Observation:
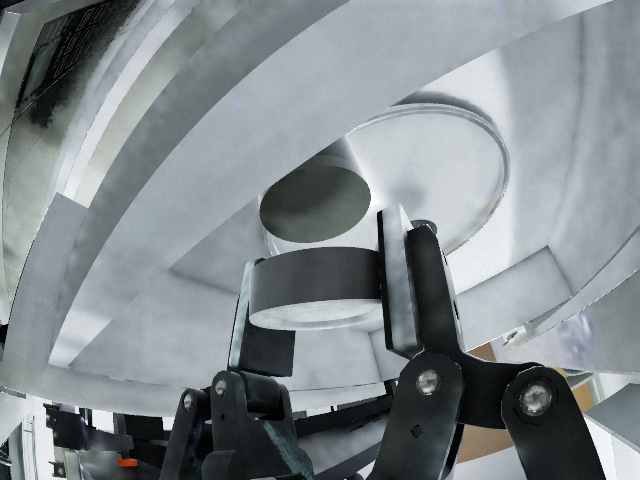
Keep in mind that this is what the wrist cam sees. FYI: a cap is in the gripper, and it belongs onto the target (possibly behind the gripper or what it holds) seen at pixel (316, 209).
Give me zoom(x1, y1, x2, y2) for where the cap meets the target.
zoom(120, 50, 440, 370)
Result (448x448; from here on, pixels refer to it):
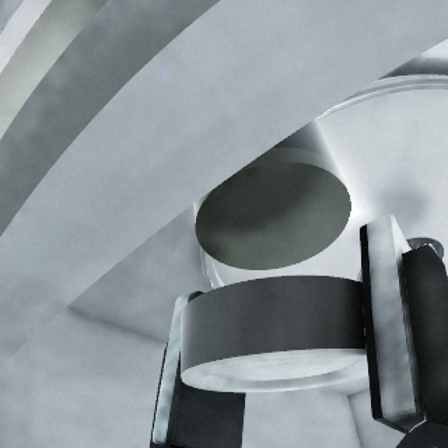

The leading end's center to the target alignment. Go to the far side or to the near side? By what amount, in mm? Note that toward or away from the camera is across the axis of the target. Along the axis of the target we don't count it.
4.4 mm to the far side

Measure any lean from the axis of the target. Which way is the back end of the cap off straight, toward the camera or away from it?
Away from the camera, by 9°.

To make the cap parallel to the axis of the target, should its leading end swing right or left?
left

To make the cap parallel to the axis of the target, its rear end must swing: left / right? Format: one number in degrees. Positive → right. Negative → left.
+7

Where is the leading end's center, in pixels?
(281, 315)

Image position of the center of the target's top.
(275, 223)

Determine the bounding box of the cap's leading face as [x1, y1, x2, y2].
[181, 275, 380, 341]

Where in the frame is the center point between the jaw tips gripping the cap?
(292, 274)

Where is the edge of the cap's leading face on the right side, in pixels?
(379, 304)

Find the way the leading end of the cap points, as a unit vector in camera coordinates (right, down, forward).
[-0.08, -0.90, 0.43]

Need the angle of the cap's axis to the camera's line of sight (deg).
72

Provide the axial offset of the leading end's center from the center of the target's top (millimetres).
28.1

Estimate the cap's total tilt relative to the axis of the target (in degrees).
11
